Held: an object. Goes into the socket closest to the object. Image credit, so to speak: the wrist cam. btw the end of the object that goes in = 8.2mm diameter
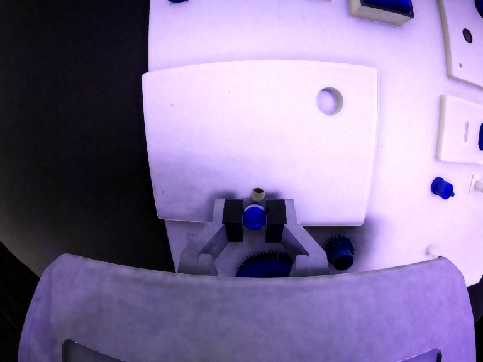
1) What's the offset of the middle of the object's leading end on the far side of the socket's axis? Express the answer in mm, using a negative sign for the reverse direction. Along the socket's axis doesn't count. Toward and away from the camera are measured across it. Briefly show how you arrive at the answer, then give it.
Leading end at [255, 208], socket at [257, 194]
Gap along the axis ≈ 2.1 mm
Pushed straight in, it lands at [256, 206]
Its miss has a component of 12.4 px further from the camera
Scale that way ≈ 1.41 px/mm
Offset = 12.4 / 1.41 = 8.8 mm
So: 8.8
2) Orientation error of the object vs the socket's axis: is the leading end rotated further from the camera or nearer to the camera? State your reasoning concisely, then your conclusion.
If it were straight, the object would be seen about 26° from end-on
It's seen about 11° from end-on
Its rear end leans 26 - 11 = 15° nearer to the camera, so its leading end points further from the camera
So: further
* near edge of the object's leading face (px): [256, 202]
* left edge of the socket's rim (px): [250, 193]
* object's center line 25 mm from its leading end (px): [254, 216]
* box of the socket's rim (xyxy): [250, 188, 264, 201]
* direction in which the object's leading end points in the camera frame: [0.08, -0.07, 0.99]
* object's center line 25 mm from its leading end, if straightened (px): [252, 227]
